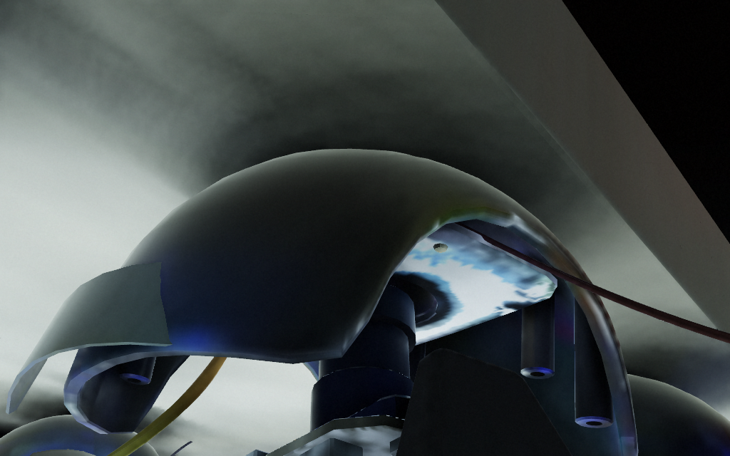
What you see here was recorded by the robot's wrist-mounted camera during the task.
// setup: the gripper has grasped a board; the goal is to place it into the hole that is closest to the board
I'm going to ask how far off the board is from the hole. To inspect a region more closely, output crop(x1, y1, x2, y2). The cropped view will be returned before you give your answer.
crop(180, 66, 570, 456)
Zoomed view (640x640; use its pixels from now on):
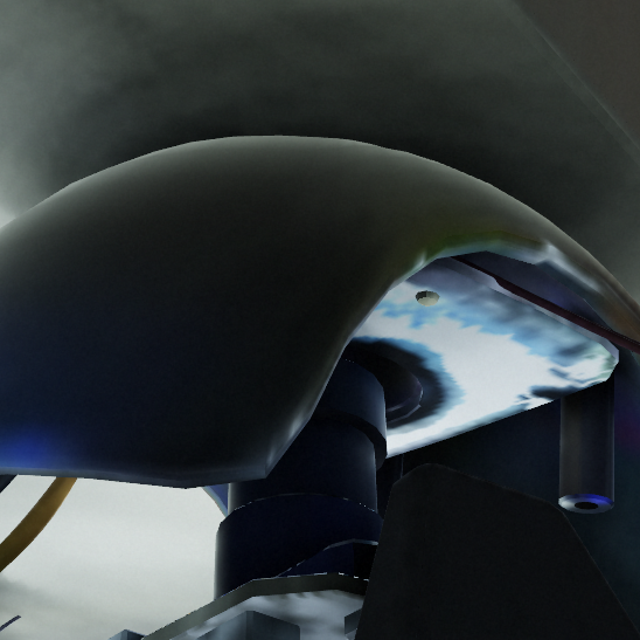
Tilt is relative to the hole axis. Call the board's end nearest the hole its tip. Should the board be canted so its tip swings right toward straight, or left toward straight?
Right
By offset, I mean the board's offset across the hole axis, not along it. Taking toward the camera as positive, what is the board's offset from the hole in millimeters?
5.6 mm
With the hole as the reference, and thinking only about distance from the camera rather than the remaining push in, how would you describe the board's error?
Closer to the camera than the target
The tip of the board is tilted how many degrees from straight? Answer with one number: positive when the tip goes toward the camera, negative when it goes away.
-12°
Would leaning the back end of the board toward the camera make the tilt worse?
Yes
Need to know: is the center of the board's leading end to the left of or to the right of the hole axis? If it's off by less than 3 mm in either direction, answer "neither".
neither
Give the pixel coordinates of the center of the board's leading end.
(302, 396)
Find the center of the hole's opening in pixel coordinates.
(306, 386)
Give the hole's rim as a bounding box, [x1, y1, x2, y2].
[191, 337, 421, 429]
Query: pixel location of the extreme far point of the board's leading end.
(298, 439)
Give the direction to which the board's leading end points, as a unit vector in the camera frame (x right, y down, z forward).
[-0.01, -0.78, 0.63]
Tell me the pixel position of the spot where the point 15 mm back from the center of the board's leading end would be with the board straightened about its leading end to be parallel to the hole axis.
(284, 546)
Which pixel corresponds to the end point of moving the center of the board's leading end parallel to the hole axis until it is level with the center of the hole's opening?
(305, 364)
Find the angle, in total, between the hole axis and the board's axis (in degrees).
13
